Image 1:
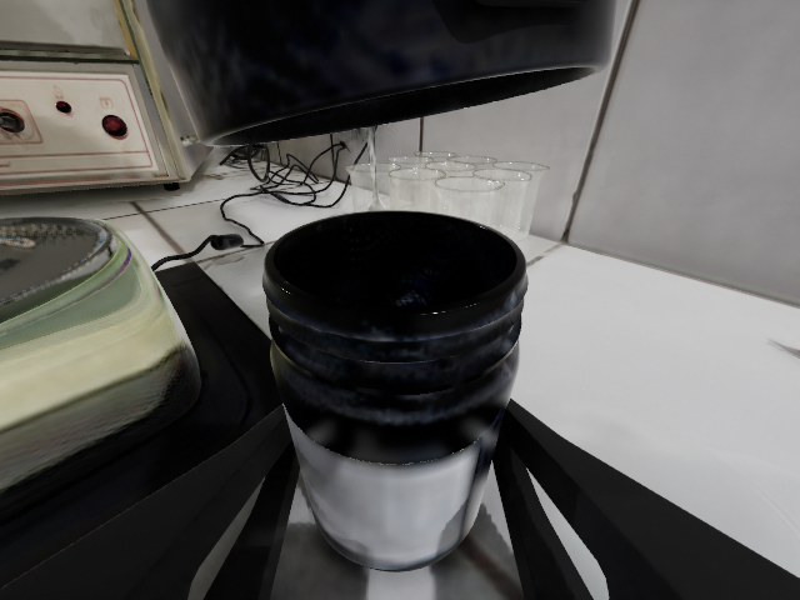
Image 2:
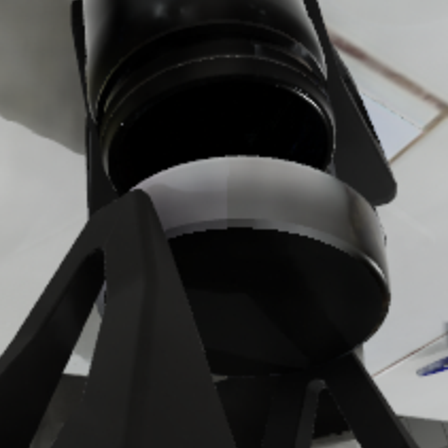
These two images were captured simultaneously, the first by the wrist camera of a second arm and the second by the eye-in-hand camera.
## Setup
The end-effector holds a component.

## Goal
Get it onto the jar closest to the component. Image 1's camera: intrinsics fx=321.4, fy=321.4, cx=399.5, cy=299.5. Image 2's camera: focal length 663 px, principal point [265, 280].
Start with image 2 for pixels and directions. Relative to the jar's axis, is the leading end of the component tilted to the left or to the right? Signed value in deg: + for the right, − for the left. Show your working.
Leading end at [244, 254]
10 mm back along its center line: [243, 289]
If it were straight, that would be at [251, 290]
The difference has a component of 7.6 px to the left
At about 4.4 px/mm, that's 7.6 / 4.4 = 1.7 mm
Its back end leans asin(1.7 / 10) = 10° that way, so its leading end points to the right
Final answer: 10
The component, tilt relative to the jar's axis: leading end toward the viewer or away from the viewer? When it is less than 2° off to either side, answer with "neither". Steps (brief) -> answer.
Leading end at [244, 254]
10 mm back along its center line: [243, 289]
If it were straight, that would be at [251, 290]
The difference has a component of 1.7 px toward the viewer
At about 2.21 px/mm, that's 1.7 / 2.21 = 0.8 mm
Its back end leans asin(0.8 / 10) = 5° that way, so its leading end points away from the viewer
Final answer: away
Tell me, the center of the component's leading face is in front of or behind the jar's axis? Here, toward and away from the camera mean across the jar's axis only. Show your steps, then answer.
Image 2: leading end at [244, 254], jar at [224, 164]
Image 1: leading end at [396, 114], jar at [395, 244]
Let g be the gap along the axis, d the offset away from image 2's camera, and s the offset to the right in image 2
s ≈ 0.4 mm
In image 2 it looks 21.4 mm out along the axis: 0.75 g + 0.66 d = 21.4
In image 1 it looks 23.2 mm out along the axis: 0.93 g - 0.37 d - 0.02 s = 23.2
Solving: g = 26.1 mm, d = 2.8 mm
Final answer: behind
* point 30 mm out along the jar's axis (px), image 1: [395, 89]
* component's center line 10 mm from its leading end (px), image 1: [386, 46]
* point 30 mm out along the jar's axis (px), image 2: [244, 262]
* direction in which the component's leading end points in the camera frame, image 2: [-0.01, -0.82, 0.57]
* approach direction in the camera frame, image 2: [-0.19, -0.84, 0.51]
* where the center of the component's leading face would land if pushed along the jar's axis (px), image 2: [226, 170]
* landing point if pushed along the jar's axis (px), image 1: [396, 249]
